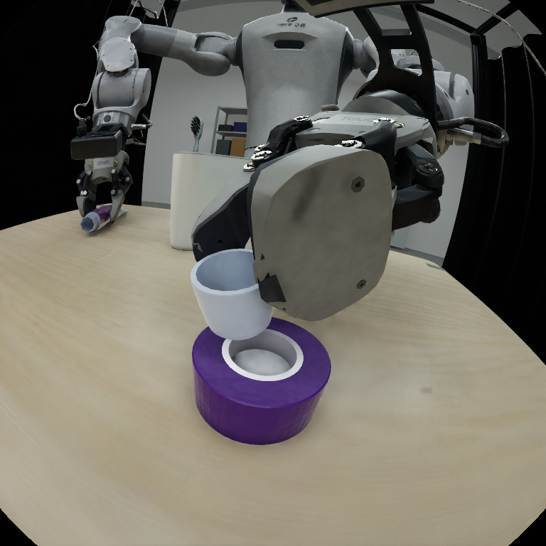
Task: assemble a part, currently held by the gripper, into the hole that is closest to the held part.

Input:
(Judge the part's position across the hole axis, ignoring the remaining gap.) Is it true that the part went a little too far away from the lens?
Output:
Yes
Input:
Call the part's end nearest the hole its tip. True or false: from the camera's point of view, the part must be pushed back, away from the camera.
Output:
False
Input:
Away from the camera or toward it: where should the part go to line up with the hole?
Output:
Toward it
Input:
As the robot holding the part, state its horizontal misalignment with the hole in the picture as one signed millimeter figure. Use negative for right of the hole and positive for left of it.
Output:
+11.0 mm
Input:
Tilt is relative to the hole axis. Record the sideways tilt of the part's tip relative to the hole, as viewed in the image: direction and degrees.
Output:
Right, 10°
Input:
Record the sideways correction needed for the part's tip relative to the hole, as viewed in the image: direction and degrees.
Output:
Left, 10°
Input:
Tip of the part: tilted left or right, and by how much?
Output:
Right by 10°
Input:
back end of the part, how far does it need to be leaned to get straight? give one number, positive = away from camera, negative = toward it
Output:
+11°
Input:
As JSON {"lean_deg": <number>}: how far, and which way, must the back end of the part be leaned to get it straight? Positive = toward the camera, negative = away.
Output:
{"lean_deg": -11}
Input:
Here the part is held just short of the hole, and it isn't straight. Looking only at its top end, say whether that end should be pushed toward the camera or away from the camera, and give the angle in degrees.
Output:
Away from the camera, 11°
